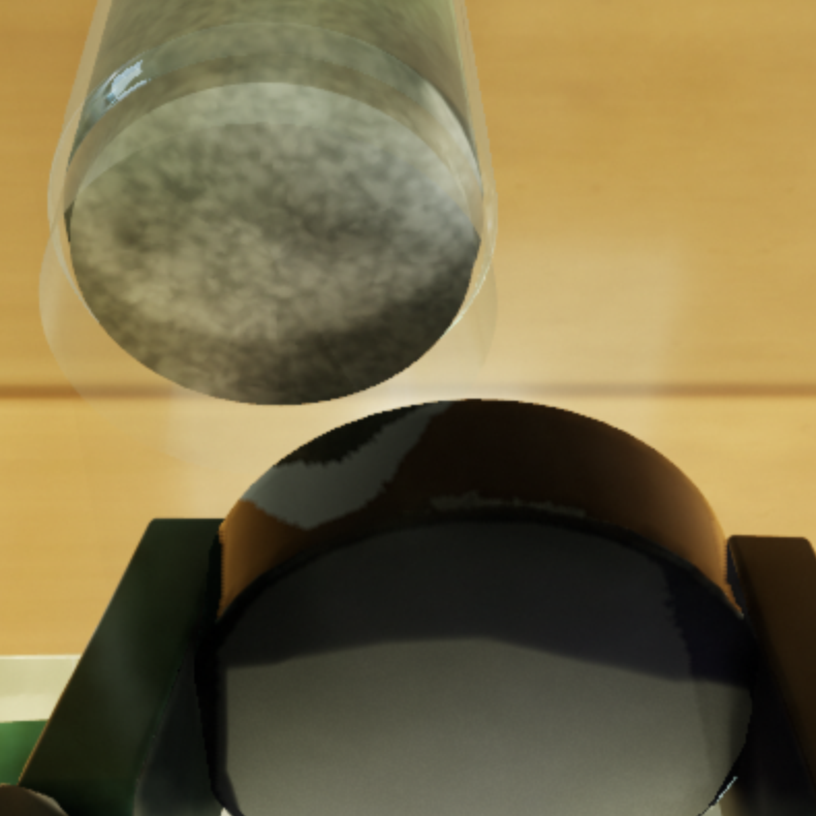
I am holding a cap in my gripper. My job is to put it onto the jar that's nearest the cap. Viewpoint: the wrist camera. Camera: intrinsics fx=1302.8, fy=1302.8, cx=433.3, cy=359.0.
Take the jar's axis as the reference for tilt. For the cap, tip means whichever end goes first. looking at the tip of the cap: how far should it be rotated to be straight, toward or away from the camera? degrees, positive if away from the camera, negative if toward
-6.8°
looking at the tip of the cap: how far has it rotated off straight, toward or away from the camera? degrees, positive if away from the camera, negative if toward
+6.8°
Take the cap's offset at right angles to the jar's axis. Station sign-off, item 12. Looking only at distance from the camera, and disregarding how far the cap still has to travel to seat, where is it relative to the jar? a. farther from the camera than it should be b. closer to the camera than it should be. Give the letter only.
a
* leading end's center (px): (467, 608)
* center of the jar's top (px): (274, 260)
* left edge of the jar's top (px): (70, 265)
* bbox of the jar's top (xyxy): [69, 80, 475, 406]
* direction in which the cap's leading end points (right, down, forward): [-0.03, -0.57, 0.82]
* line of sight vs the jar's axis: 37.2 deg
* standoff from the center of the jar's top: 0.0276 m
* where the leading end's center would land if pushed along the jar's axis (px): (445, 387)
